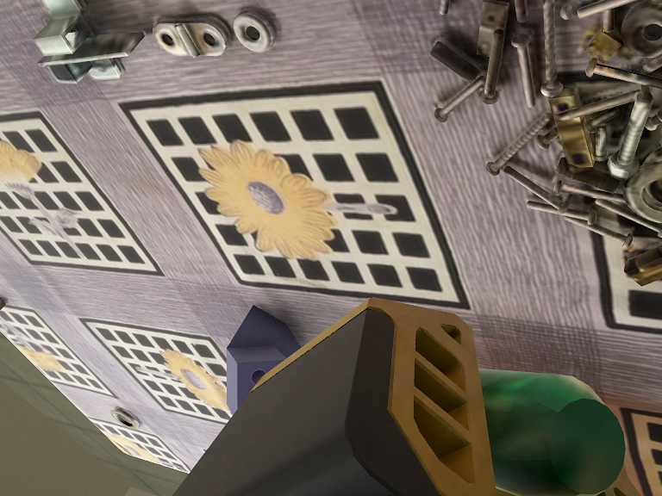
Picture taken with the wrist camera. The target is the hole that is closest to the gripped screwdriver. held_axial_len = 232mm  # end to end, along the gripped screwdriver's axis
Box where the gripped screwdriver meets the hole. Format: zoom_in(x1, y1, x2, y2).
zoom_in(210, 320, 310, 420)
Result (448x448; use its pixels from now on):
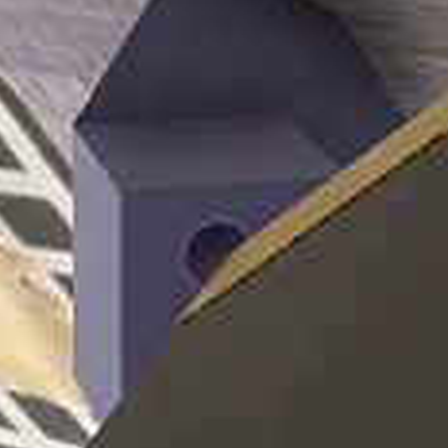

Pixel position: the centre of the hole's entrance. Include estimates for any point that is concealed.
(218, 255)

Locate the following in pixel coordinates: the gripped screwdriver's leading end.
(239, 259)

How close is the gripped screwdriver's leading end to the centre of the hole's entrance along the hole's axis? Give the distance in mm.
16.7 mm

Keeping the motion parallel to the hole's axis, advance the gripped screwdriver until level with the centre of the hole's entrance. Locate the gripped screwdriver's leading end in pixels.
(209, 221)

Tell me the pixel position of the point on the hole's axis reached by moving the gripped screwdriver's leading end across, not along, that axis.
(249, 295)

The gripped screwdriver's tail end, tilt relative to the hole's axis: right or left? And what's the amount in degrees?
Hard to tell from this view: probably between 12 deg left and 37 deg right. A closer look or another angle would help.

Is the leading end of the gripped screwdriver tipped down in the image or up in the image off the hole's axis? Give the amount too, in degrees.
Hard to tell from this view: probably between 3 deg down and 52 deg down. A closer look or another angle would help.

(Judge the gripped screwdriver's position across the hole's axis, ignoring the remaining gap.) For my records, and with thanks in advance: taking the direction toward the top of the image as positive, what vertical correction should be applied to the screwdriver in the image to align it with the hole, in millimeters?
-3.9 mm

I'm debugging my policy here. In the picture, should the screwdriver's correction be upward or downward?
Downward
